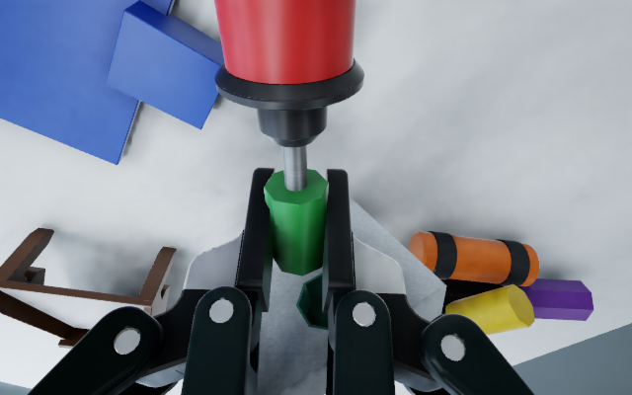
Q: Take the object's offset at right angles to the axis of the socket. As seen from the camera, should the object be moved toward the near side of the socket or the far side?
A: near
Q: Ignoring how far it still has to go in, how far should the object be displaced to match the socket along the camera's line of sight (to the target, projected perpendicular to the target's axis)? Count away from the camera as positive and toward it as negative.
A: -7.0 mm
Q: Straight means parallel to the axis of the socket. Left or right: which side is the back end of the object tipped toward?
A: Right
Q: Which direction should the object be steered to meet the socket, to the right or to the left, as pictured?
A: It should be steered to the right.
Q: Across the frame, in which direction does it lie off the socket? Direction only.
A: left
